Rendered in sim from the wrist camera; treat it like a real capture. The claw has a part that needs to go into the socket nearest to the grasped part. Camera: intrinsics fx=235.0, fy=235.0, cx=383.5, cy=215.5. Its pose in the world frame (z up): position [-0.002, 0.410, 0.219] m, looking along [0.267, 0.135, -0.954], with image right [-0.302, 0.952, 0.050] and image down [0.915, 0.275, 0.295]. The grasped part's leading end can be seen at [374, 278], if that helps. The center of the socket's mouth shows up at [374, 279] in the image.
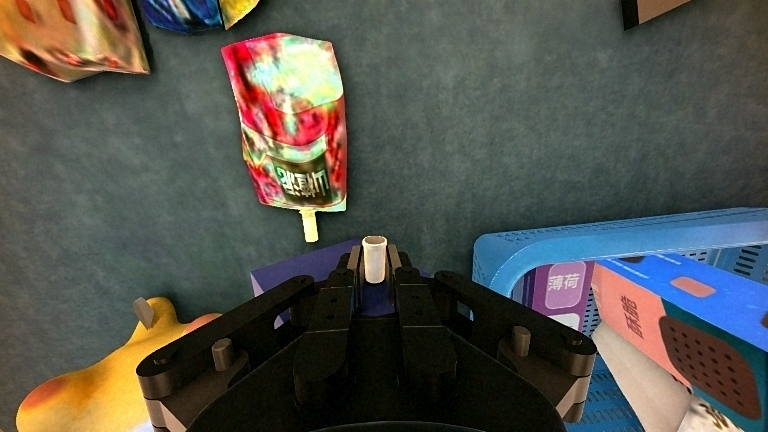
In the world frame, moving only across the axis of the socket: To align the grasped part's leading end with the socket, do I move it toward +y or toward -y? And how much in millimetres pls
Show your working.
Move to the right ≈ -0.5 mm, along [-0.31, 0.95, 0.00]
Move further from the camera ≈ 5.4 mm, along [0.00, 0.00, -1.00]
y: -0.5 × 0.95 + 5.4 × 0.0 = -0.5 mm
Answer: -y, 0.5 mm

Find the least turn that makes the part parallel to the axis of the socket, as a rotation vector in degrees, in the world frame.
[1, -2, 1]

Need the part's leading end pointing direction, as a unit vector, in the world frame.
[0.95, 0.30, -0.03]

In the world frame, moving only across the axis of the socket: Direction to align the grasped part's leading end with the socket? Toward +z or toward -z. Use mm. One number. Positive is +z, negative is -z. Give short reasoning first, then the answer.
Move to the right ≈ -0.5 mm, along [-0.31, 0.95, 0.00]
Move further from the camera ≈ 5.4 mm, along [0.00, 0.00, -1.00]
z: -0.5 × 0.0 + 5.4 × -1.0 = -5.4 mm
Answer: -5.4

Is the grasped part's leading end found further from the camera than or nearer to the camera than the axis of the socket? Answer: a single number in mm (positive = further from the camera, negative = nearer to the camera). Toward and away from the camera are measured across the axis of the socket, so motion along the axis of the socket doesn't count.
-5.4

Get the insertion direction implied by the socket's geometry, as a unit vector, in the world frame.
[0.95, 0.31, 0.00]
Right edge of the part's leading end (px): [384, 277]
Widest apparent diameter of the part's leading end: 19 px
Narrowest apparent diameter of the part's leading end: 11 px
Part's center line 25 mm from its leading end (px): [374, 243]
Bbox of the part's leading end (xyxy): [365, 272, 384, 283]
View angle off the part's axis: 56°
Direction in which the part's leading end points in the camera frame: [-0.01, 0.95, 0.32]
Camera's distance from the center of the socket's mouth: 16.8 cm

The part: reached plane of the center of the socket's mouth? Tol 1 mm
No
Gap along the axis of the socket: 4.7 mm
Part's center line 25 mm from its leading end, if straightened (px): [374, 243]
